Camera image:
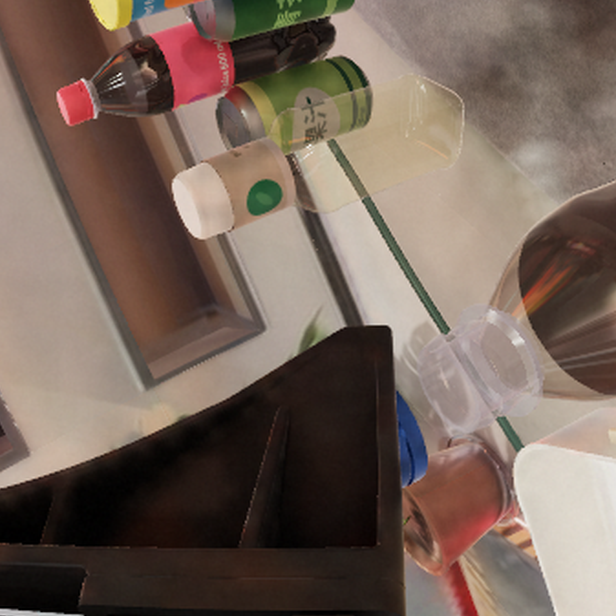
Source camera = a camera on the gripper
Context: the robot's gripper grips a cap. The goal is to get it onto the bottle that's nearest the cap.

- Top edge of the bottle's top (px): (422, 347)
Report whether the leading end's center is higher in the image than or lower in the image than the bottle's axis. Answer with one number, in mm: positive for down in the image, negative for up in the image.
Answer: -0.1
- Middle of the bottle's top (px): (447, 390)
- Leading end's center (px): (388, 424)
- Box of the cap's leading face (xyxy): [353, 367, 427, 479]
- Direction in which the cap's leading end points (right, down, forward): [0.83, -0.46, 0.31]
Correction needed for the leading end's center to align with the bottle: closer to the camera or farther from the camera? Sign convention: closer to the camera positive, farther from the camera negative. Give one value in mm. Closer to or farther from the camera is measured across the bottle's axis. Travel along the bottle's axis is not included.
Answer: -0.2
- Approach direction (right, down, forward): [0.83, -0.47, 0.32]
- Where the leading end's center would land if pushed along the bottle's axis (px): (447, 389)
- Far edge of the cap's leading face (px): (369, 435)
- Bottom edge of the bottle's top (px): (472, 433)
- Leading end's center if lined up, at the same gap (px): (388, 424)
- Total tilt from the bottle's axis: 1°
